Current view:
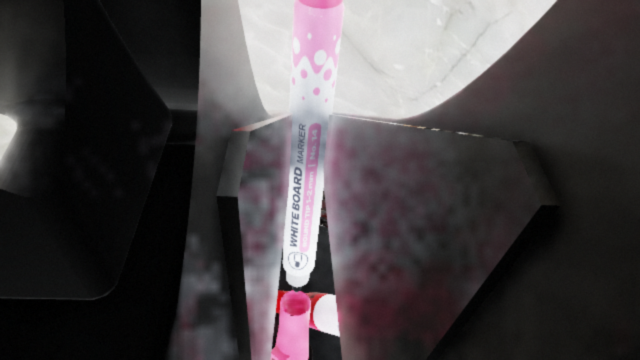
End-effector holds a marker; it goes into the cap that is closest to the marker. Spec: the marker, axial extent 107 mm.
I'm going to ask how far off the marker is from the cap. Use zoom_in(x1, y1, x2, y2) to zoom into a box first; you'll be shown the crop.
zoom_in(240, 220, 350, 330)
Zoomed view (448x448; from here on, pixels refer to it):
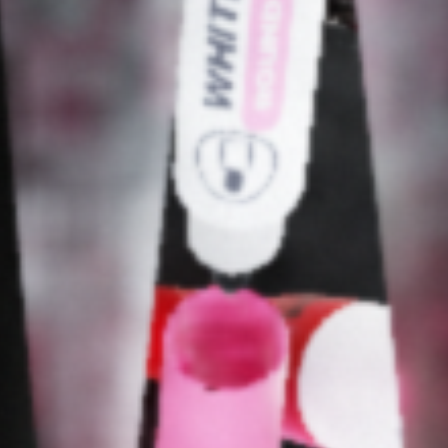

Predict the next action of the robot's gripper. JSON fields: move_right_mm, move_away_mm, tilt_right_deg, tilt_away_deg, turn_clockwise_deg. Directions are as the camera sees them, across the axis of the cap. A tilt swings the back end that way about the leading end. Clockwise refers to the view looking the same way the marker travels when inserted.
{"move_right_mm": 0.1, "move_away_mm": -0.1, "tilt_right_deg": 0, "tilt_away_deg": 0, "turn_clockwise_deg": 0}

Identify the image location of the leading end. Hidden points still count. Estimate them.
(229, 290)

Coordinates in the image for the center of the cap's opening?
(226, 337)

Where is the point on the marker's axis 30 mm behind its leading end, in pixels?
(248, 49)

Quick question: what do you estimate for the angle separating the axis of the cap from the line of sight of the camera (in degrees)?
32°

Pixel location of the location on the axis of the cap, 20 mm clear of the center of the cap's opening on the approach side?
(238, 194)

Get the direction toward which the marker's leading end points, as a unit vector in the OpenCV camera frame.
[-0.08, 0.73, 0.68]

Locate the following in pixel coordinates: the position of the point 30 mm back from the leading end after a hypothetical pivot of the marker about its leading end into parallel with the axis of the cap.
(248, 50)

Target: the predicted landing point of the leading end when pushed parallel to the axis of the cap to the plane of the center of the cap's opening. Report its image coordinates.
(226, 337)
